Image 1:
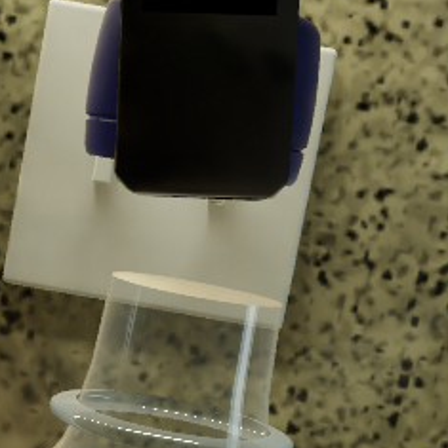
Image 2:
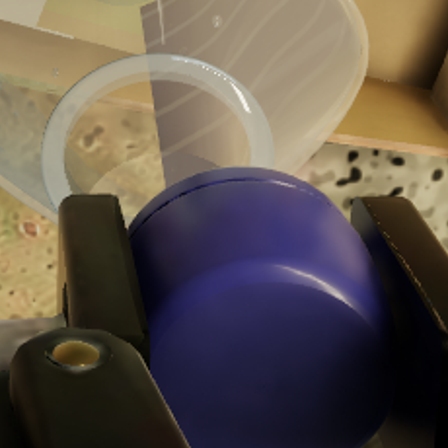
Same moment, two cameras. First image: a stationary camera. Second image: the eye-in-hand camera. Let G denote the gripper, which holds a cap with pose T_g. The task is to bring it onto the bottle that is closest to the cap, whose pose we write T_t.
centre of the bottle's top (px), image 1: (197, 288)
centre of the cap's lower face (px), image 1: (189, 170)
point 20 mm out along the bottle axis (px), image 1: (225, 139)
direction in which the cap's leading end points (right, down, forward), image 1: [-0.16, 0.98, 0.15]
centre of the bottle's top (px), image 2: (166, 230)
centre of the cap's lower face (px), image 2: (235, 271)
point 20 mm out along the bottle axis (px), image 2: (179, 322)
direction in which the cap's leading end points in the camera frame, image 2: [0.02, -0.35, 0.94]
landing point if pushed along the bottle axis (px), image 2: (221, 205)
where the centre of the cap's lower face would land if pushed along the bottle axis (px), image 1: (168, 278)

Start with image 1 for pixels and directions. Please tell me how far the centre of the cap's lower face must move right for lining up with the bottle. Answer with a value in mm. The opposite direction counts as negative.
+4.0

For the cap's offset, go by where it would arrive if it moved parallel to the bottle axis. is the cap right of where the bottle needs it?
no

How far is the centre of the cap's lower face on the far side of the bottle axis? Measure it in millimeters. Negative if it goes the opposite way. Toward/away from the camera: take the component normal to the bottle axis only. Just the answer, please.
+6.8

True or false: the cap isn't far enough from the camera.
False

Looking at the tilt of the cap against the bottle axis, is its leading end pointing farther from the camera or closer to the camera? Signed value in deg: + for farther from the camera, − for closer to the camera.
-1
